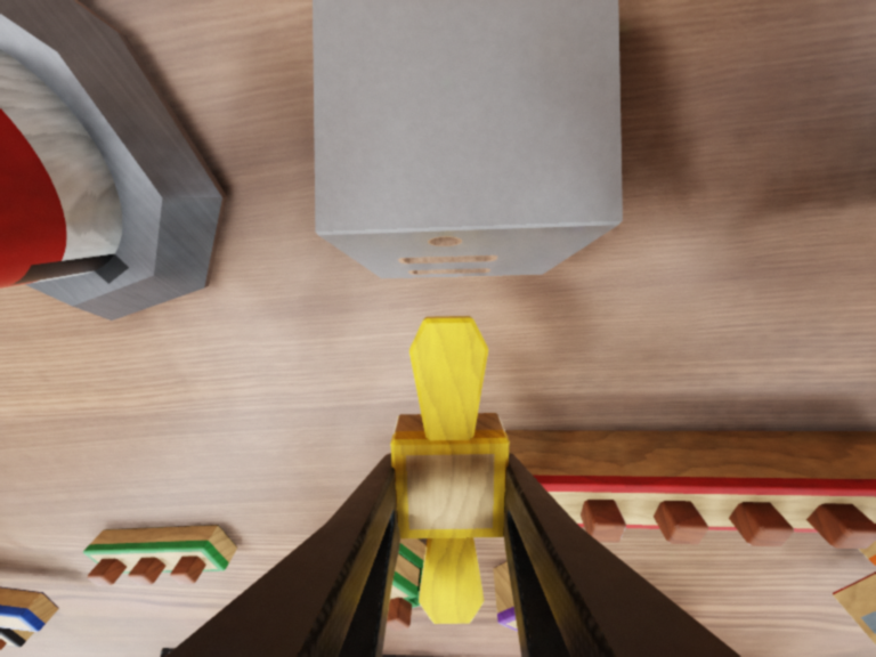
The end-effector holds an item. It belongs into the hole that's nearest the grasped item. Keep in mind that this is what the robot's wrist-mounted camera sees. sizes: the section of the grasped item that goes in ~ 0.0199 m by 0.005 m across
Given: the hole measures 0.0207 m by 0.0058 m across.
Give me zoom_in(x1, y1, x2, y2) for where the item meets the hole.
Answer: zoom_in(180, 227, 610, 657)
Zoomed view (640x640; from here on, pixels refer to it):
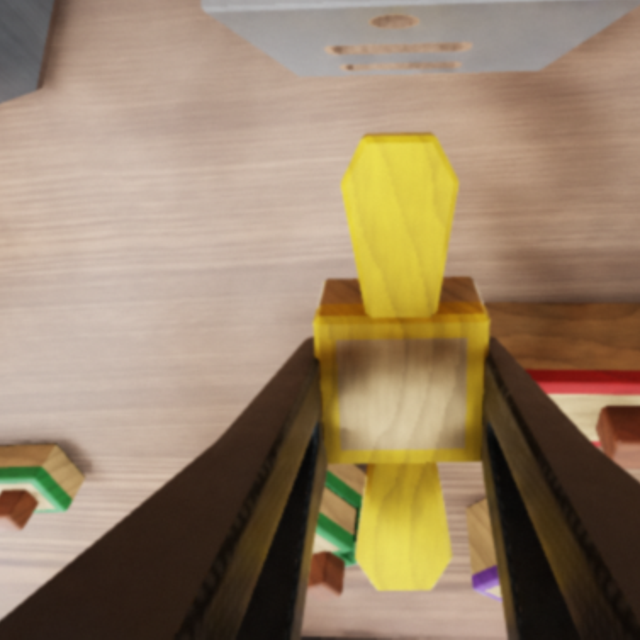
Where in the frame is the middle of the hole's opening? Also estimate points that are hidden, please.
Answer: (397, 48)
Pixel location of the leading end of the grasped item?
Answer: (398, 134)
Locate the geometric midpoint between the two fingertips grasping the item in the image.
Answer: (401, 362)
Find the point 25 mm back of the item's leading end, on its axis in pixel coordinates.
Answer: (400, 271)
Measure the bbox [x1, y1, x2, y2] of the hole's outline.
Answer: [332, 42, 465, 54]
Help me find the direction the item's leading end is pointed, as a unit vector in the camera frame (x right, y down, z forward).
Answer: [-0.02, -0.98, -0.21]
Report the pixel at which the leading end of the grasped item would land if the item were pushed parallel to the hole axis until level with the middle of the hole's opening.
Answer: (397, 55)
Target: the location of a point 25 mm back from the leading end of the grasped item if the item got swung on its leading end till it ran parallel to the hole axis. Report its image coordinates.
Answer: (401, 283)
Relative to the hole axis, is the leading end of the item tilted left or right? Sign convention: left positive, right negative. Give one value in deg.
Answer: -0.2
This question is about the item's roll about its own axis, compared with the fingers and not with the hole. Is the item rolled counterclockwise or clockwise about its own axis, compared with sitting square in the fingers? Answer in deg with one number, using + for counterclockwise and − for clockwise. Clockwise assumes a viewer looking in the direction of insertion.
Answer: -1.6
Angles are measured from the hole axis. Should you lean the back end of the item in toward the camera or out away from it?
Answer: toward
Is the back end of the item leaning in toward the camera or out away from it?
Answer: away
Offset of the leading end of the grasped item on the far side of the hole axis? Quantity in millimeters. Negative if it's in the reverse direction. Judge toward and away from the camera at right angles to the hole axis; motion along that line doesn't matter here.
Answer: 4.6
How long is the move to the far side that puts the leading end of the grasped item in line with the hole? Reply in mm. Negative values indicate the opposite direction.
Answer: -4.6
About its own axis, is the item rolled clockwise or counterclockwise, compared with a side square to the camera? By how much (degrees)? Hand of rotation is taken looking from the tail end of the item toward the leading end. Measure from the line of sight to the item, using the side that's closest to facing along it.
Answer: 1.8° clockwise
